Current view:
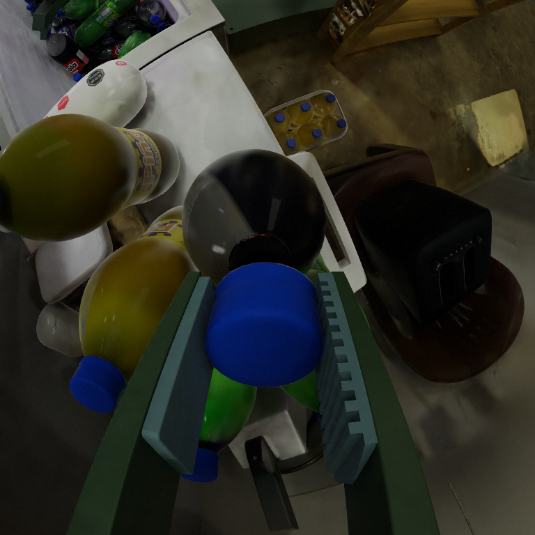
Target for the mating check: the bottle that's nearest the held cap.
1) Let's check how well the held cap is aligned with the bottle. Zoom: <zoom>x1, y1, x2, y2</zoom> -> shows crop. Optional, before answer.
<zoom>180, 190, 350, 360</zoom>
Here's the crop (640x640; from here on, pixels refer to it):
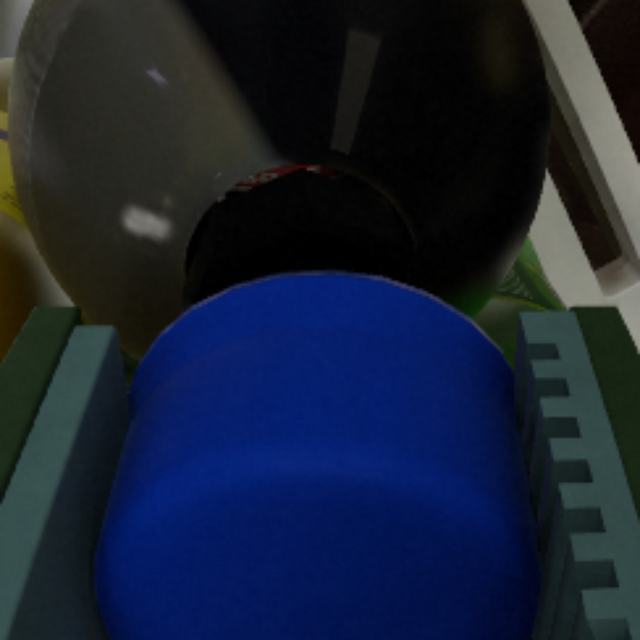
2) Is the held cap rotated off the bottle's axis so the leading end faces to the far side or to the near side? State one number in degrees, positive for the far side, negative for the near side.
-8
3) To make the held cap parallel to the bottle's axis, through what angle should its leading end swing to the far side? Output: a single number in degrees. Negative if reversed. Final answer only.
8
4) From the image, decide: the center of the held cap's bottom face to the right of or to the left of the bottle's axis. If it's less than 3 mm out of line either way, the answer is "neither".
neither
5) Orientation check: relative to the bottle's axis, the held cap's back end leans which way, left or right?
left
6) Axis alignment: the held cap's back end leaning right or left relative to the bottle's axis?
left
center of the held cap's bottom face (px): (326, 445)
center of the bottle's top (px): (310, 339)
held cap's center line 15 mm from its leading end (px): (318, 590)
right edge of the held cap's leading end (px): (529, 430)
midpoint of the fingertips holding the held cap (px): (326, 444)
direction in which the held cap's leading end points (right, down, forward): [0.03, -0.52, 0.85]
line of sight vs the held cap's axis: 40 degrees
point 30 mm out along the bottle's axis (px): (339, 529)
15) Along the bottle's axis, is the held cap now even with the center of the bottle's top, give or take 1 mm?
no
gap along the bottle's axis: 19 mm
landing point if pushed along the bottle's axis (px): (310, 339)
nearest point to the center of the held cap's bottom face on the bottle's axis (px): (326, 446)
